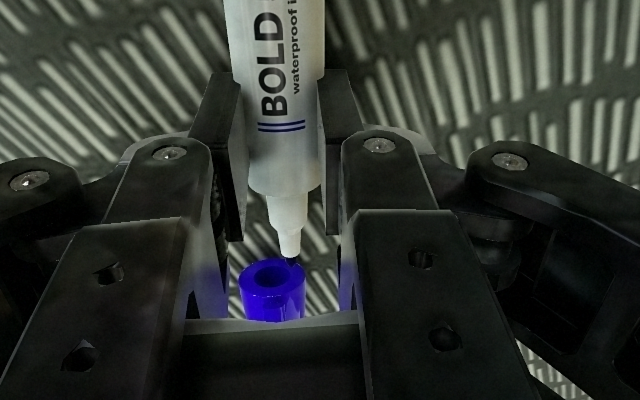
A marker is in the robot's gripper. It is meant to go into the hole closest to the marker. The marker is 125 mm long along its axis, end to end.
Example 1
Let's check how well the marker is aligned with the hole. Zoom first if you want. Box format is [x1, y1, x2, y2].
[210, 190, 350, 330]
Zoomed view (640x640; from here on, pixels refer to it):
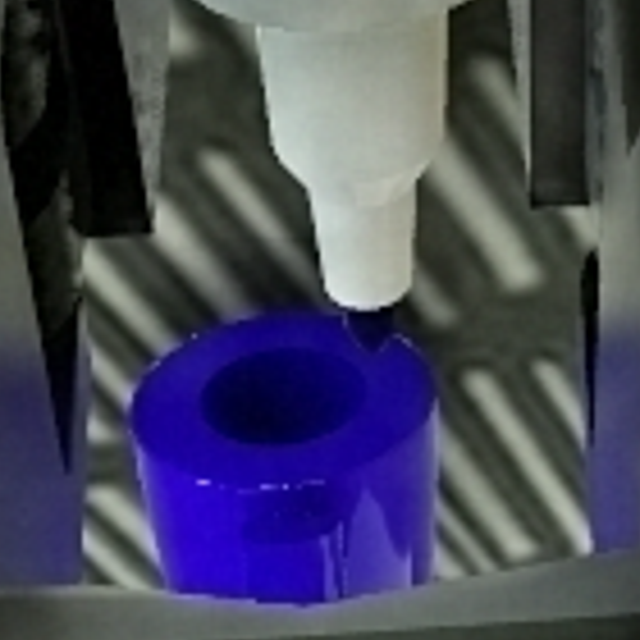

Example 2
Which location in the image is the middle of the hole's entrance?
(282, 397)

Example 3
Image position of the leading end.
(373, 352)

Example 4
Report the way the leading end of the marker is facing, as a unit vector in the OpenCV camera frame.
[0.00, 0.73, 0.68]

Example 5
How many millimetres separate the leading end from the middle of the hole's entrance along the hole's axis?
5.0 mm

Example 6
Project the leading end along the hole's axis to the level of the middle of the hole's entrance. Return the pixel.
(375, 394)

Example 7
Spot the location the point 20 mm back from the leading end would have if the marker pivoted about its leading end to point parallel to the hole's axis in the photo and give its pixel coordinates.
(361, 161)

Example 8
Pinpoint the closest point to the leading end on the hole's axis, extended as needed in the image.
(278, 355)

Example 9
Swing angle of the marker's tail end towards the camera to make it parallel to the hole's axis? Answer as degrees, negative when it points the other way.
0

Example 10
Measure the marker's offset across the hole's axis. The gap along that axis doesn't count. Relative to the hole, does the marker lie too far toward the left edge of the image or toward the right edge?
It lies too far toward the right edge.

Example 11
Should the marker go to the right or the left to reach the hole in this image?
The left
